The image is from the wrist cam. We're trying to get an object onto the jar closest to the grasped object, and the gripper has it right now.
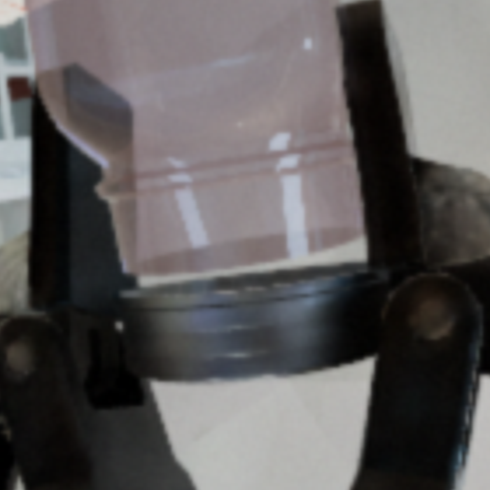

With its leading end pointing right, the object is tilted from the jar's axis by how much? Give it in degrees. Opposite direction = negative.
3
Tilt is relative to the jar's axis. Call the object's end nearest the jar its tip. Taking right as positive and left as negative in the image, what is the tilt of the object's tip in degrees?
3°
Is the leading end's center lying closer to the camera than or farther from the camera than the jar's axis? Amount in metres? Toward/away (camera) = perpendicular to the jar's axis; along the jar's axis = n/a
Can't tell exactly from this view: probably between 0.0090 m closer and 0.0100 m farther. I'd look again from closer, or from another side.
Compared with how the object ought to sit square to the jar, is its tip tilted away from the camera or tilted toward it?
Away from the camera
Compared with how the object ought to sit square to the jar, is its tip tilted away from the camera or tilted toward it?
Away from the camera
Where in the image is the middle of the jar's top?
(247, 250)
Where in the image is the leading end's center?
(253, 278)
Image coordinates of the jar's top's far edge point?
(245, 238)
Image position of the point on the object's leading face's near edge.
(255, 288)
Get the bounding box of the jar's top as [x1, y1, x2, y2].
[122, 227, 369, 276]
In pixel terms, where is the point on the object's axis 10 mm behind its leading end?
(260, 343)
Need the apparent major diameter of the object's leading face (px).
289 px
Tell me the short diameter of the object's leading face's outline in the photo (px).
17 px
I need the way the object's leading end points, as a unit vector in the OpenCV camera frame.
[-0.12, -0.97, 0.22]
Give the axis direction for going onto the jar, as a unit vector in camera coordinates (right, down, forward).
[-0.16, -0.98, 0.13]
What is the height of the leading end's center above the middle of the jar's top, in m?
0.0046 m
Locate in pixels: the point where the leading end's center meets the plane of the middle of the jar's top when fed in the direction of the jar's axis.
(248, 249)
